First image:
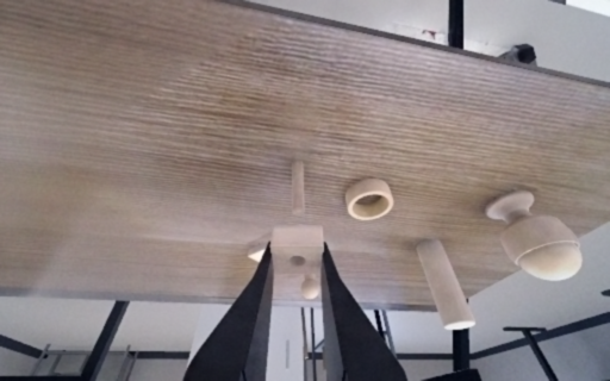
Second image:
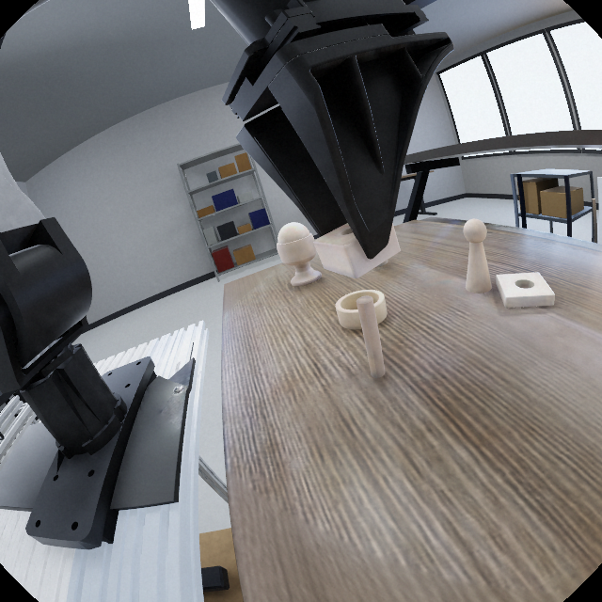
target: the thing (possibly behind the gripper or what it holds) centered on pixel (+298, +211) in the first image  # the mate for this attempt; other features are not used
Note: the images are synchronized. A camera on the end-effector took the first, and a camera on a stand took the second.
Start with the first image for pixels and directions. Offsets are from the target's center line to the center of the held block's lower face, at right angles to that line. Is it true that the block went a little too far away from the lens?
Yes
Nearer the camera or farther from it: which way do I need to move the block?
Nearer the camera.
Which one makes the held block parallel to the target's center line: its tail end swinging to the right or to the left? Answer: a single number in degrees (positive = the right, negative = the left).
1
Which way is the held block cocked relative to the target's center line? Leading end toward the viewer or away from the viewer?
Away
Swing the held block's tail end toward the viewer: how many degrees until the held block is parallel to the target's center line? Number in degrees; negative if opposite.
-7
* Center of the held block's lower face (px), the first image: (297, 239)
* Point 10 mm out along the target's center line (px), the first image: (298, 224)
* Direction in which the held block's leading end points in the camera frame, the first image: [-0.02, -0.64, 0.77]
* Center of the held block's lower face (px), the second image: (360, 259)
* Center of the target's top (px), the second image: (364, 299)
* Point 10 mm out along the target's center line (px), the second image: (360, 281)
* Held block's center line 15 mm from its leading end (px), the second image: (350, 231)
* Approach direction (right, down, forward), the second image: [0.28, 0.89, 0.37]
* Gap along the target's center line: 20.5 mm
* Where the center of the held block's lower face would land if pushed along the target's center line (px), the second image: (368, 297)
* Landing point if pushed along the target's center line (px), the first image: (297, 214)
